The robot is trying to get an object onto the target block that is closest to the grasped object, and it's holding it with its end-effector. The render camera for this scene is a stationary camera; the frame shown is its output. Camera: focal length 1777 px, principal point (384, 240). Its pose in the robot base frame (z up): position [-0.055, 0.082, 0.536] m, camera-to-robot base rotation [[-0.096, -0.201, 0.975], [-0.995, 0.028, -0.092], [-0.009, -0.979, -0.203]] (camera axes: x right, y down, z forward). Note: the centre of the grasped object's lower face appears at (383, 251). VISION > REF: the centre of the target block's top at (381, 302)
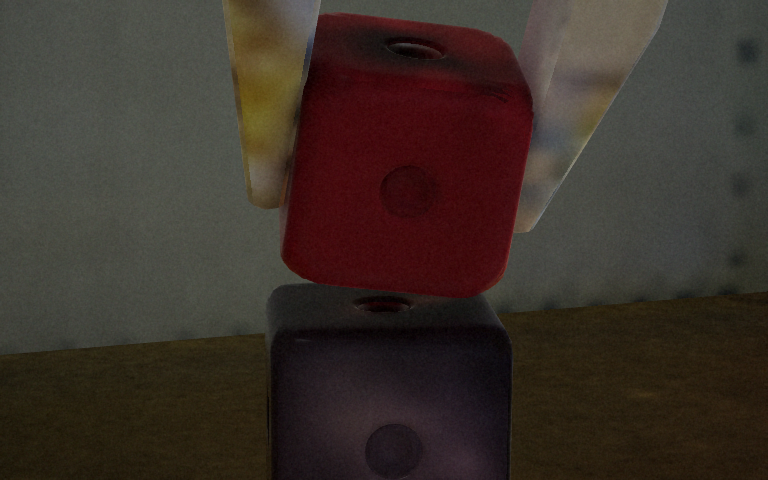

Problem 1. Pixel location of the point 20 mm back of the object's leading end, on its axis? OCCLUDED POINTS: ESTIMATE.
(402, 130)
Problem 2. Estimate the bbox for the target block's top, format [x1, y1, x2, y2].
[268, 274, 507, 333]
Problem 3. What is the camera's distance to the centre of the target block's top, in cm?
27.4 cm
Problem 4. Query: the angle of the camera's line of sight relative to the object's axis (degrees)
67
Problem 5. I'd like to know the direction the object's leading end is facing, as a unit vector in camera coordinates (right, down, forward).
[-0.14, 0.91, 0.39]
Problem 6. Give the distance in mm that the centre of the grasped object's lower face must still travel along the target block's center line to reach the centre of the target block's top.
7.5 mm
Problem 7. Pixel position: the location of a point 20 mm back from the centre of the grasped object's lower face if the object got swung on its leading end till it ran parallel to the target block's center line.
(382, 122)
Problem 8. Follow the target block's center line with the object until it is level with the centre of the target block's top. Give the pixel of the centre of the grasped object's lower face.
(383, 299)
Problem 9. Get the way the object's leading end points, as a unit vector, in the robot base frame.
[0.21, 0.13, -0.97]
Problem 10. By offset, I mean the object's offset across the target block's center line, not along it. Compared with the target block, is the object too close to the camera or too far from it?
Too far
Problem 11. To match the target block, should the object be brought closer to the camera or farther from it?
Closer
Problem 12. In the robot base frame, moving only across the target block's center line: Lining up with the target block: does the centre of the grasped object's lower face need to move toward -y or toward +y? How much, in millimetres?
0.5 mm +y
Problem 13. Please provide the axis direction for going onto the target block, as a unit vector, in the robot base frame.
[0.00, 0.00, -1.00]
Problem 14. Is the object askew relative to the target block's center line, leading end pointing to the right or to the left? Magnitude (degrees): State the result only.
9 degrees left
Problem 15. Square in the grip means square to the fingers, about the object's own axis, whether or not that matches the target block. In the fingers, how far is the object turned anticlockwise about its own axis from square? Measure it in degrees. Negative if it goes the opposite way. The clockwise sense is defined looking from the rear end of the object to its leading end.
-1
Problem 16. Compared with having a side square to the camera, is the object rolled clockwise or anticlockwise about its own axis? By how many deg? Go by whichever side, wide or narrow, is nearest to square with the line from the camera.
8 degrees anticlockwise
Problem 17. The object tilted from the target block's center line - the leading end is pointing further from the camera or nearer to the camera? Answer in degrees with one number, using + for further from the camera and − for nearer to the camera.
+12
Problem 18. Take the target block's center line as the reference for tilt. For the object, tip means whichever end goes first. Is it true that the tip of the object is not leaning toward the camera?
Yes
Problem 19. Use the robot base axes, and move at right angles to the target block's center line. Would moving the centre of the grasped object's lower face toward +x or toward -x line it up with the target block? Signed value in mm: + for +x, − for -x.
-1.9
